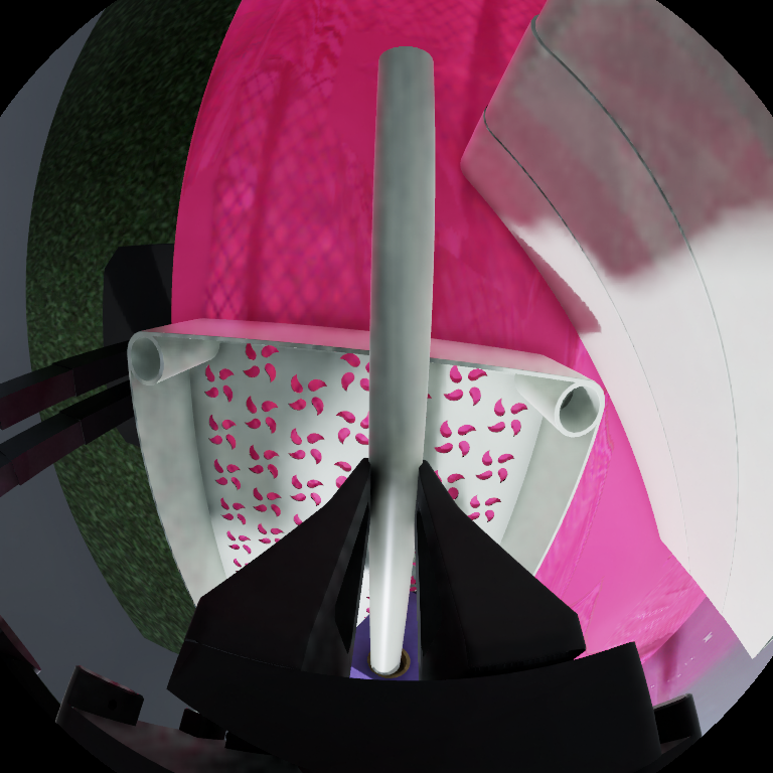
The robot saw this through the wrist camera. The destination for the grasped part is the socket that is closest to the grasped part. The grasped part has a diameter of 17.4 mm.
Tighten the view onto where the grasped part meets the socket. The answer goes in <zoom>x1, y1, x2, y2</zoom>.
<zoom>340, 600, 450, 710</zoom>
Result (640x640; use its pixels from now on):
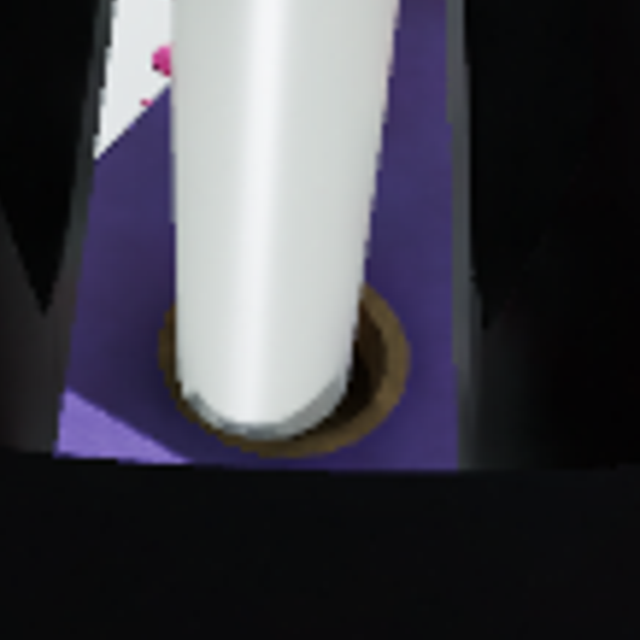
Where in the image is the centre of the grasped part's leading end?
(263, 369)
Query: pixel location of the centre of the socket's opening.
(283, 353)
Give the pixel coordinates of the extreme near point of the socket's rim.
(260, 436)
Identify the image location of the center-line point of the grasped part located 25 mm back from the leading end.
(269, 270)
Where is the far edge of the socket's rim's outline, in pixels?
(305, 274)
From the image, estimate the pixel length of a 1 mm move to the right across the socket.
9.5
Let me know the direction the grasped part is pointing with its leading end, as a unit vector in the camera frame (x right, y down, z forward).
[-0.02, 0.96, 0.28]
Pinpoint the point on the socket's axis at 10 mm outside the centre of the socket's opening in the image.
(294, 316)
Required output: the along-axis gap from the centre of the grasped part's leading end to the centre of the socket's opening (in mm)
1 mm
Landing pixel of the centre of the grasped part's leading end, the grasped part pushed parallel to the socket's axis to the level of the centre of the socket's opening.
(262, 374)
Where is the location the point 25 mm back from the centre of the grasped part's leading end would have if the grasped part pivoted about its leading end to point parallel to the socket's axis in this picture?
(290, 272)
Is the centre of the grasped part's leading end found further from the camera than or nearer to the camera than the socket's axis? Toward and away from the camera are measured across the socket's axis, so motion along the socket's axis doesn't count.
nearer
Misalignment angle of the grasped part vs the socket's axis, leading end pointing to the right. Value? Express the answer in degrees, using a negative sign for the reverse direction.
5
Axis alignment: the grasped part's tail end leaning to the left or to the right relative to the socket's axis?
left
